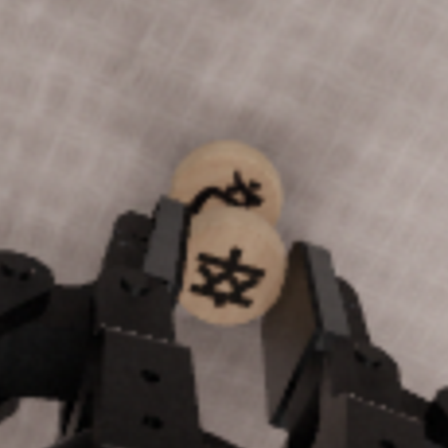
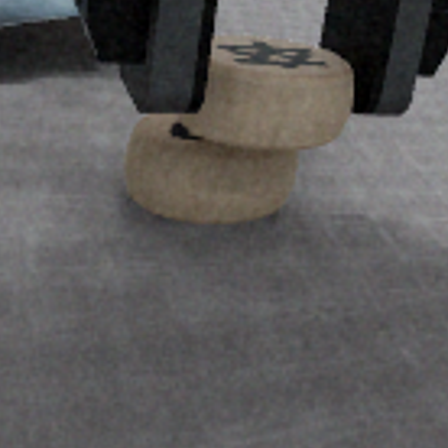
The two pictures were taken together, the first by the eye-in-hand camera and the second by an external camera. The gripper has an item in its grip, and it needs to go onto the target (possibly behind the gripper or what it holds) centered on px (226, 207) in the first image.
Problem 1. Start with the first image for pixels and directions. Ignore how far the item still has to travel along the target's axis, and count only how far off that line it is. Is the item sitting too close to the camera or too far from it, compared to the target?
Too far
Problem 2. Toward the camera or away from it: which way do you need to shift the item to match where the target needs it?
Toward
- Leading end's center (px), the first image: [226, 254]
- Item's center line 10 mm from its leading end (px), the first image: [227, 275]
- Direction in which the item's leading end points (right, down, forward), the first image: [0.05, -0.48, 0.88]
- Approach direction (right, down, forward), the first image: [0.05, -0.49, 0.87]
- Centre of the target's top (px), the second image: [219, 128]
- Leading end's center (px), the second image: [261, 124]
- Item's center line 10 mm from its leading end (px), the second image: [271, 59]
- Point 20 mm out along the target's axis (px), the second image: [239, 1]
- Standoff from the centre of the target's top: 3.9 mm
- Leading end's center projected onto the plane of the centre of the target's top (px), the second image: [256, 149]
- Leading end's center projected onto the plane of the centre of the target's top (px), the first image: [226, 246]
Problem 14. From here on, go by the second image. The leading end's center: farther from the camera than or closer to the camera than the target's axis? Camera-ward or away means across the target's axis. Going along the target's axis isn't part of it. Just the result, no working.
Closer
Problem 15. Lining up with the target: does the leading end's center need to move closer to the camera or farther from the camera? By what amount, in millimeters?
Farther, 7.2 mm
